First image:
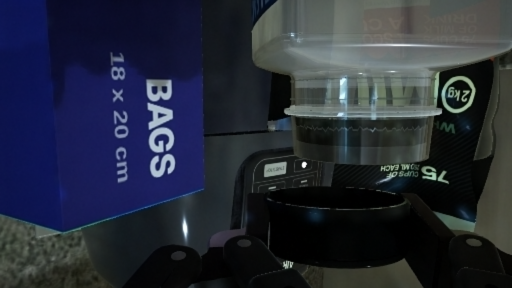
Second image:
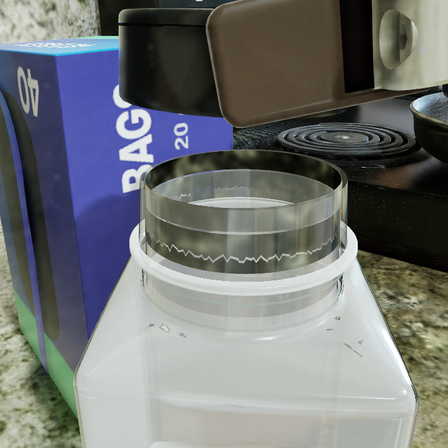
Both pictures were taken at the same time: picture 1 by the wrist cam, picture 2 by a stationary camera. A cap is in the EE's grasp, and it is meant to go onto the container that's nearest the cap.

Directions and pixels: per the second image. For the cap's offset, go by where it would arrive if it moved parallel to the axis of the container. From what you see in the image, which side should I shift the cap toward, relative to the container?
The right
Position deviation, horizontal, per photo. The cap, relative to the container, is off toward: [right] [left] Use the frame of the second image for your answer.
Left
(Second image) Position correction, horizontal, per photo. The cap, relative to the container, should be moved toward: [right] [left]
Right
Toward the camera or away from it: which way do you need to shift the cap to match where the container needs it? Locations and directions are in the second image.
Toward
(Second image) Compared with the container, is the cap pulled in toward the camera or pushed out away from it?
Pushed out
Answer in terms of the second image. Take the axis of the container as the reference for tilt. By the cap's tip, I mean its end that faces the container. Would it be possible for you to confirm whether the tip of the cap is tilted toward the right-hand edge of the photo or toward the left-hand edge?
It is tilted toward the left-hand edge.
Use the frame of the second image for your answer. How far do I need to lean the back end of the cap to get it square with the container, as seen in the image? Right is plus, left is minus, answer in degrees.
-4°
